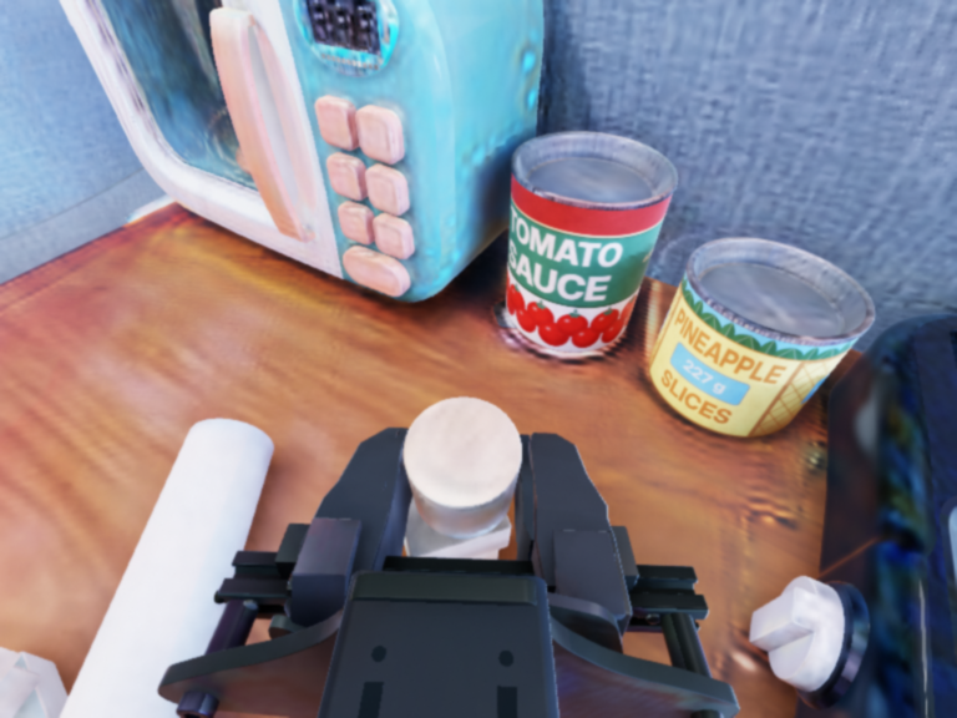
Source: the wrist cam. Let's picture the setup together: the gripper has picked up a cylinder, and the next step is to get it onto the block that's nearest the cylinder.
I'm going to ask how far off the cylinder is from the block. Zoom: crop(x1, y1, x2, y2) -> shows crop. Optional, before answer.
crop(350, 330, 610, 590)
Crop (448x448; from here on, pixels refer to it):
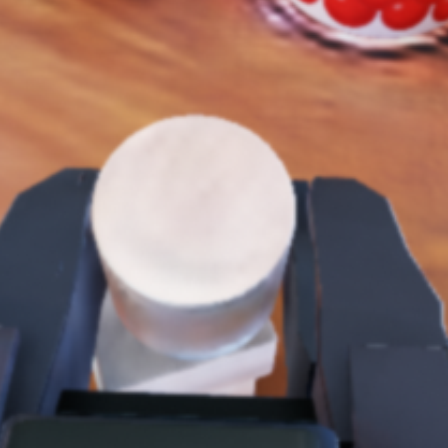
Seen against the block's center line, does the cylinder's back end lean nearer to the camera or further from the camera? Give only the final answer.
nearer
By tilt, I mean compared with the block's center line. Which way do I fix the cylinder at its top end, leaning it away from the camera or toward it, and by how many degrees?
Away from the camera, 9°
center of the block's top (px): [170, 290]
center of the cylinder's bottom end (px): [195, 272]
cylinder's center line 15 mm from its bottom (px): [194, 240]
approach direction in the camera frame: [-0.02, 0.68, 0.73]
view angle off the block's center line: 27 degrees
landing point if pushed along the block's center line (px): [195, 292]
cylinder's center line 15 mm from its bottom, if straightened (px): [194, 227]
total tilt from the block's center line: 9 degrees
